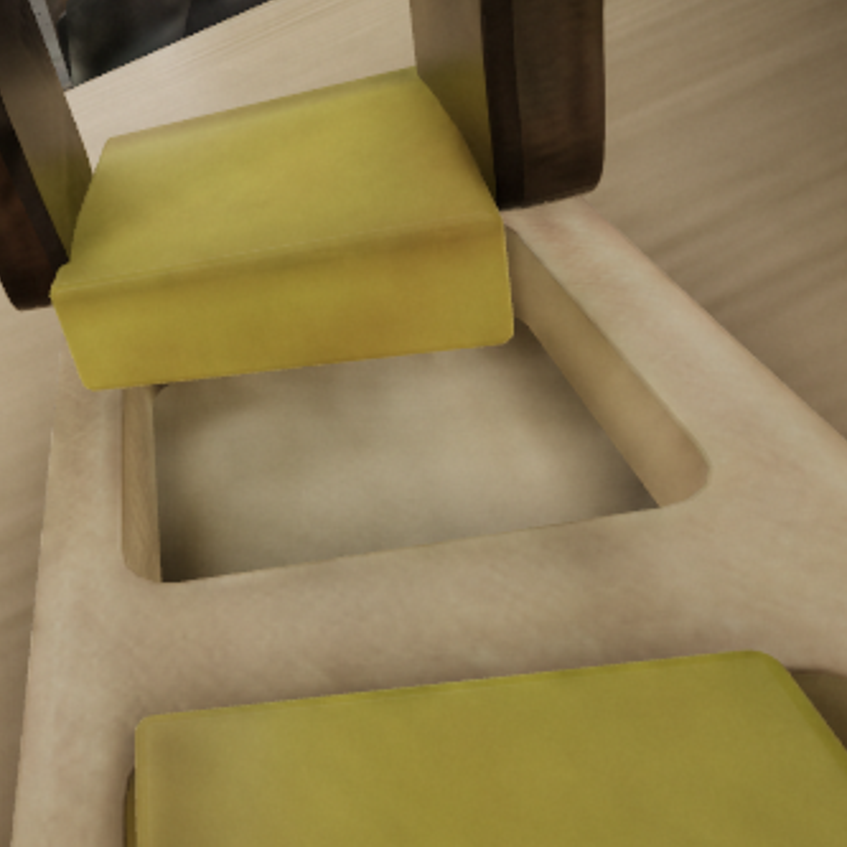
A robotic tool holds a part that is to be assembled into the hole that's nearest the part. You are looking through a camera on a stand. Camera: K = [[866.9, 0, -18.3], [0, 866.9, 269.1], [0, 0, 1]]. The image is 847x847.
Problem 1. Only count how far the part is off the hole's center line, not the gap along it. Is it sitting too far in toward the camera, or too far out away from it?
Too far out away from it
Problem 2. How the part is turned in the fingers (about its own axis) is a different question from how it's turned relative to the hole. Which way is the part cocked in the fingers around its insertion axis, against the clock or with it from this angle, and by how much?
With the clock, 6°
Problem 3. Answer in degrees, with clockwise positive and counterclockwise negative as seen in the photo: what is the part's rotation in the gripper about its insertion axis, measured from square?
+6°
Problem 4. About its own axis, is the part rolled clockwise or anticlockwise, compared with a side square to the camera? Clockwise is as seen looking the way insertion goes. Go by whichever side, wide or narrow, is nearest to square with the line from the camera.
clockwise
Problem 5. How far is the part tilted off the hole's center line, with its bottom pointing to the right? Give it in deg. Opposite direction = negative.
-1
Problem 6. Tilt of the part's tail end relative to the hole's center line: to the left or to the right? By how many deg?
1 degree right
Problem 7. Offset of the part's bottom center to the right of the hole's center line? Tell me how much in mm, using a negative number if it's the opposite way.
-2.9
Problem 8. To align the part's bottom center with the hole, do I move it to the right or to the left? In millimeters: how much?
2.9 mm right
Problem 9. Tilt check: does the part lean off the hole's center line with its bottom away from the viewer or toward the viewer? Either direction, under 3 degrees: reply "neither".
neither
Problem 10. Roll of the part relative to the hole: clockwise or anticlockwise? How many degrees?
8 degrees clockwise
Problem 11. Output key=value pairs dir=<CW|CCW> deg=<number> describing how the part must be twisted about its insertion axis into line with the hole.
dir=CCW deg=8
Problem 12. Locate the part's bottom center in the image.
(277, 269)
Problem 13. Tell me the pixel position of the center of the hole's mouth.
(338, 373)
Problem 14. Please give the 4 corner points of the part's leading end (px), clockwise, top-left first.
(129, 221), (443, 160), (519, 349), (83, 398)
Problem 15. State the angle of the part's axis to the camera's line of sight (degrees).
59
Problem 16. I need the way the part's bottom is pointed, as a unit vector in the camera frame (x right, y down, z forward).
[0.34, 0.84, 0.43]
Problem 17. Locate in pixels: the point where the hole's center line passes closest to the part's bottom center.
(323, 309)
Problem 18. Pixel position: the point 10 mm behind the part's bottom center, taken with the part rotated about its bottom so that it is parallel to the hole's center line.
(252, 176)
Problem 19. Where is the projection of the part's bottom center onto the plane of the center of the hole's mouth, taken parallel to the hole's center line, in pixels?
(293, 329)
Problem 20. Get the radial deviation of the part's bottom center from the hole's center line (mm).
8.4
